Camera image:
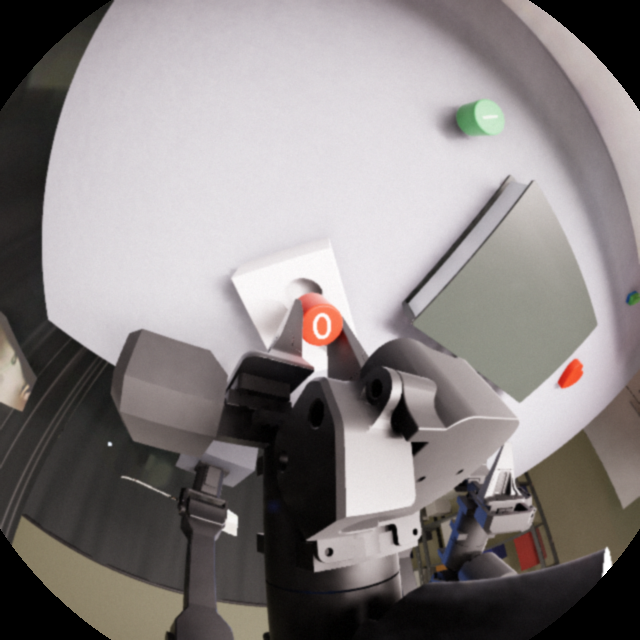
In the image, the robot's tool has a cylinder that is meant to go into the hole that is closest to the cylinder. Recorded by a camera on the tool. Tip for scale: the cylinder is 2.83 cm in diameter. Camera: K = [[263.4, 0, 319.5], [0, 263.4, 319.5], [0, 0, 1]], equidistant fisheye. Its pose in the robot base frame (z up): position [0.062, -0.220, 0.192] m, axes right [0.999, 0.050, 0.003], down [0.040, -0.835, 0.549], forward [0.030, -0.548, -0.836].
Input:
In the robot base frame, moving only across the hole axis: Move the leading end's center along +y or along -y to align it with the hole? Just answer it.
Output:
+y

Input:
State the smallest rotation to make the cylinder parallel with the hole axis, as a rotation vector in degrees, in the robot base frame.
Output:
[12, -16, 0]

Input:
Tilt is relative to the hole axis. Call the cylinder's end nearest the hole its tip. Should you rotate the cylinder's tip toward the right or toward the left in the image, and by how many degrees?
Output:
Toward the right, 16°

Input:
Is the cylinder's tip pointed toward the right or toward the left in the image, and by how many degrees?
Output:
Toward the left, 16°

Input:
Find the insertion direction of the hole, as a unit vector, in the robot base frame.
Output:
[0.00, 0.00, -1.00]

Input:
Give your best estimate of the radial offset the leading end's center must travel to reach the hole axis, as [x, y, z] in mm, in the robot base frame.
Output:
[-6.3, 3.8, 0.0]

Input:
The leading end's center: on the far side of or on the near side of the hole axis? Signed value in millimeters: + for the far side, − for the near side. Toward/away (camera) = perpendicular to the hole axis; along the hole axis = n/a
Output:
4

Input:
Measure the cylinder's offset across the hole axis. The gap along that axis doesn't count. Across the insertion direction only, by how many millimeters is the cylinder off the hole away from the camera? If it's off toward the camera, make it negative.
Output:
+4 mm

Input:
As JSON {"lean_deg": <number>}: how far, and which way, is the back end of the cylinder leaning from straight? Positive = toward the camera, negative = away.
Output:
{"lean_deg": 13}

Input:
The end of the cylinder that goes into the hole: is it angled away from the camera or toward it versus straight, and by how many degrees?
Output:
Away from the camera, 13°
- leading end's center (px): (310, 311)
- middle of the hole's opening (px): (302, 297)
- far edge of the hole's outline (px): (301, 315)
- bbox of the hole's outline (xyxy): [281, 278, 323, 315]
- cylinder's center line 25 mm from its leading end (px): (320, 324)
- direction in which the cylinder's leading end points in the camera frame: [-0.29, -0.36, 0.89]
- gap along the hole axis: 14 mm
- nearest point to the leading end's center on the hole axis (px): (301, 306)
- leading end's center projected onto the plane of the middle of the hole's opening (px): (310, 301)
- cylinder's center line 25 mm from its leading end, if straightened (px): (309, 331)
